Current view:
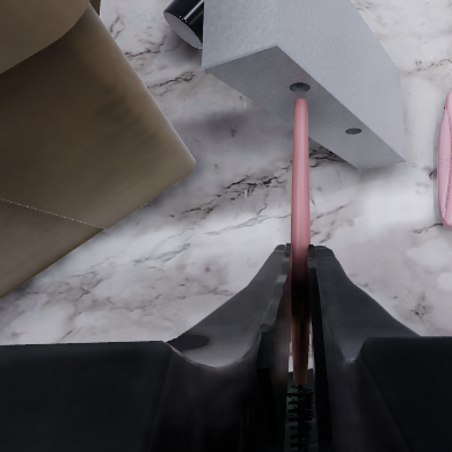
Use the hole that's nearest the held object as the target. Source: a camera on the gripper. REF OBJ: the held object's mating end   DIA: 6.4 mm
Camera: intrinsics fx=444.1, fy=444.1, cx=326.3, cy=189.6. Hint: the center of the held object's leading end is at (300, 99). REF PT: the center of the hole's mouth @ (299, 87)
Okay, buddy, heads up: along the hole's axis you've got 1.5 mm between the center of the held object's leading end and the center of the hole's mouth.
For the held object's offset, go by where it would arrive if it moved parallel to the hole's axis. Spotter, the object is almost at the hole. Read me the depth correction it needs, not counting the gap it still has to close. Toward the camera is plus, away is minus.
+6.3 mm

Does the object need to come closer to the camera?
Yes.

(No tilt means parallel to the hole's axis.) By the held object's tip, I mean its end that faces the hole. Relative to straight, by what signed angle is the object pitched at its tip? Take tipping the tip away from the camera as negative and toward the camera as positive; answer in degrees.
+4°

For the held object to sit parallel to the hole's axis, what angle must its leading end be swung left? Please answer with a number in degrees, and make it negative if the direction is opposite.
+1

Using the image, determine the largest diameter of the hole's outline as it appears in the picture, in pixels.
21

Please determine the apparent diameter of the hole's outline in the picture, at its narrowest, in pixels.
10

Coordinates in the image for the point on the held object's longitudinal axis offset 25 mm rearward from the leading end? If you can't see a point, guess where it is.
(300, 167)

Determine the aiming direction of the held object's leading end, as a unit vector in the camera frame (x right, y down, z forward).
[-0.01, -0.98, 0.18]

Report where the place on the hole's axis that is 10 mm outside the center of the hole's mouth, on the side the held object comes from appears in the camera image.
(300, 114)

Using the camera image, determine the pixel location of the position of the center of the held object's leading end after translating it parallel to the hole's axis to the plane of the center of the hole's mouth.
(300, 95)
